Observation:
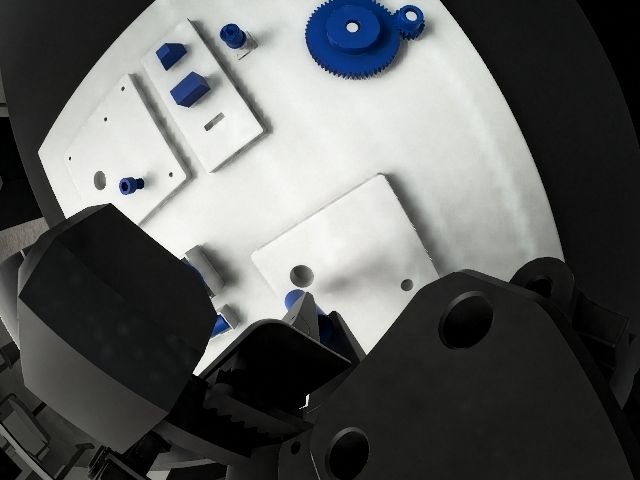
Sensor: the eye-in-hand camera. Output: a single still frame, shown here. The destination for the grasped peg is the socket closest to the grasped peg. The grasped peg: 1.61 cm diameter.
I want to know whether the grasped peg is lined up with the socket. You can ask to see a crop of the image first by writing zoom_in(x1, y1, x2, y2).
zoom_in(250, 230, 350, 330)
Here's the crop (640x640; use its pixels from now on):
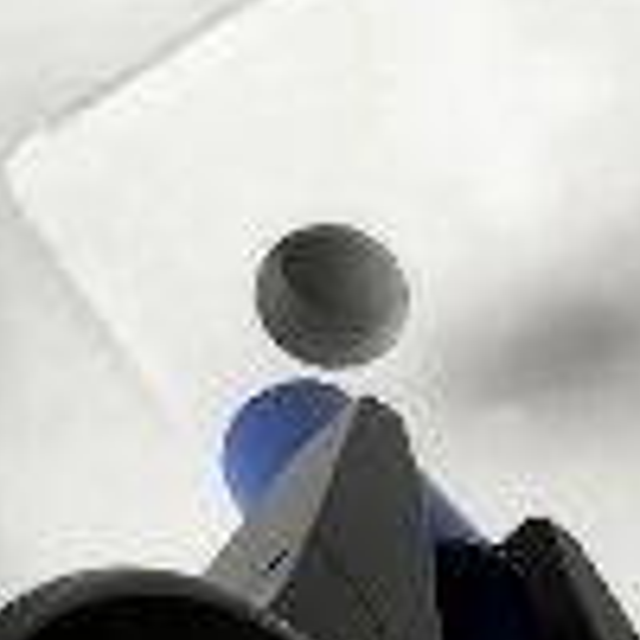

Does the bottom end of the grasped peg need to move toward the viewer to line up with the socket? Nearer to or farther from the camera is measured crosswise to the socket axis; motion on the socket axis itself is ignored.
yes

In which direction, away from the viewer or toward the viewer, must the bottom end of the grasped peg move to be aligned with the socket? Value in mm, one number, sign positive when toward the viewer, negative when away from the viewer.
9

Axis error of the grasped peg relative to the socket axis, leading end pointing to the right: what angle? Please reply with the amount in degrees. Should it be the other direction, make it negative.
-17

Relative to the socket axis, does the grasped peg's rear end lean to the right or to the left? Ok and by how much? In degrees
right, 17°

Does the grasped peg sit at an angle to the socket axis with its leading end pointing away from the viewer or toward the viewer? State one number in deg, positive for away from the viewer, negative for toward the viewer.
17

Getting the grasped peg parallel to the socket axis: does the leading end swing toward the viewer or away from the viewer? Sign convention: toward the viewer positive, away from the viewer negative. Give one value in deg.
17

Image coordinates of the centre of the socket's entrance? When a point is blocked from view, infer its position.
[332, 298]

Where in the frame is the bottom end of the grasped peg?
[298, 455]

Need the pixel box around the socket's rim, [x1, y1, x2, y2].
[255, 225, 410, 369]

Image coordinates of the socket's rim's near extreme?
[356, 229]

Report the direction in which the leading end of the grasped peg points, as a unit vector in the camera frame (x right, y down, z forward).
[-0.29, -0.09, 0.95]

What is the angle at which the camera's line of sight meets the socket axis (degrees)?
25°

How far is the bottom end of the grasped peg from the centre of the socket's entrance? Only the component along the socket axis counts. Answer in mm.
18 mm

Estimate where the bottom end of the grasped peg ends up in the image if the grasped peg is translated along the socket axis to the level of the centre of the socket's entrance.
[325, 376]
